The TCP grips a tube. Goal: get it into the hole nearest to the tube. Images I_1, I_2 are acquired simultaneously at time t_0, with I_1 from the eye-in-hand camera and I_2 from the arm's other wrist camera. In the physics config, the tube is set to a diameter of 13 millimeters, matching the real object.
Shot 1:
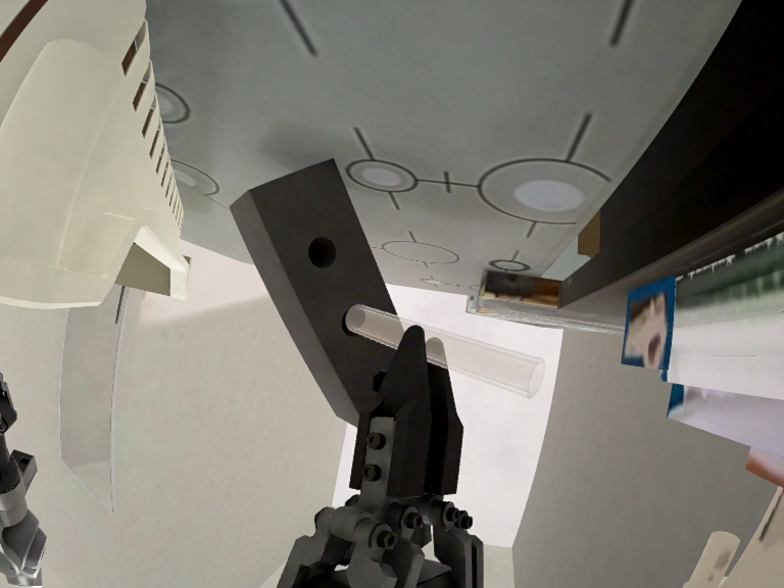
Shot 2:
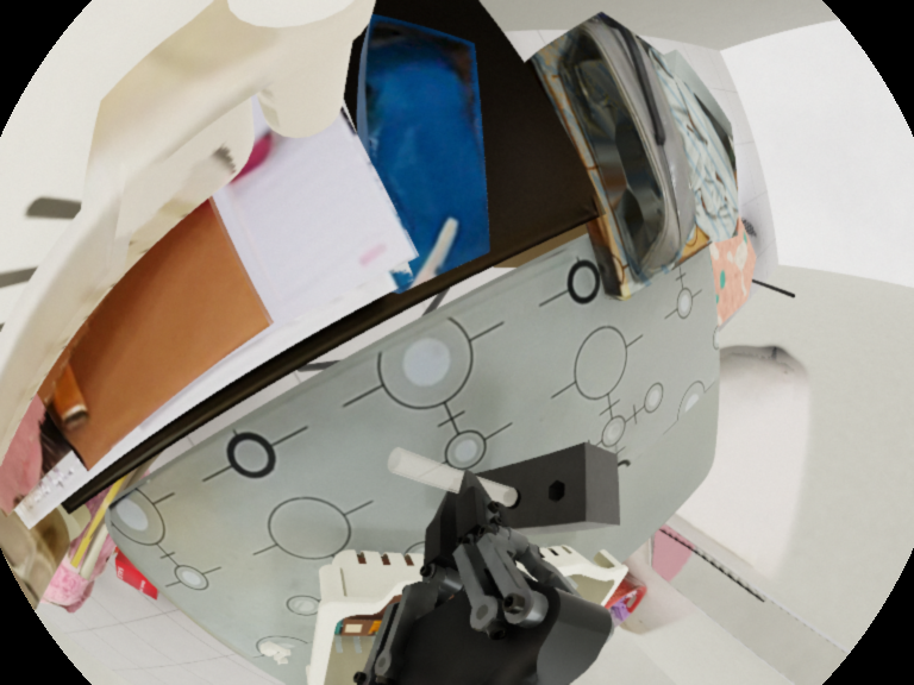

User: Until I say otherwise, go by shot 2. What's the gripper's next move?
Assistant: Tilt the tube's back end 9° to the far side, pivoting on its leading end. Shift the tube 0.7 mm toward the bottom of the picture and 2.0 mm to the near side. Then push it straight in.
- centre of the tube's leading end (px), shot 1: (356, 318)
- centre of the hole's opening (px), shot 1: (354, 322)
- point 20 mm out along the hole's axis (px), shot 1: (380, 326)
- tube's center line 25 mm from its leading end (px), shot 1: (394, 331)
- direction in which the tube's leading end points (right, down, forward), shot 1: [-0.68, -0.16, 0.72]
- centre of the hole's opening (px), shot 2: (513, 499)
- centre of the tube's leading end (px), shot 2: (509, 497)
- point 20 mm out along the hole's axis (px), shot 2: (489, 493)
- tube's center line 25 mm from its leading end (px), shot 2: (483, 489)
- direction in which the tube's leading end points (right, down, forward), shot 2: [0.72, 0.48, 0.51]
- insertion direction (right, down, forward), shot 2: [0.81, 0.42, 0.40]
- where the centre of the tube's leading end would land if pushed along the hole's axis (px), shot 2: (511, 497)
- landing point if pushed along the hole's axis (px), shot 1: (354, 317)

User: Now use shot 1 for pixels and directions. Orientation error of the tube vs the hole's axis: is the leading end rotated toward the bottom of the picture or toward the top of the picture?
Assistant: up

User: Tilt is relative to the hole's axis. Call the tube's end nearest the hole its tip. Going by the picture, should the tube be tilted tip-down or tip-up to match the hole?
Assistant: tip-down
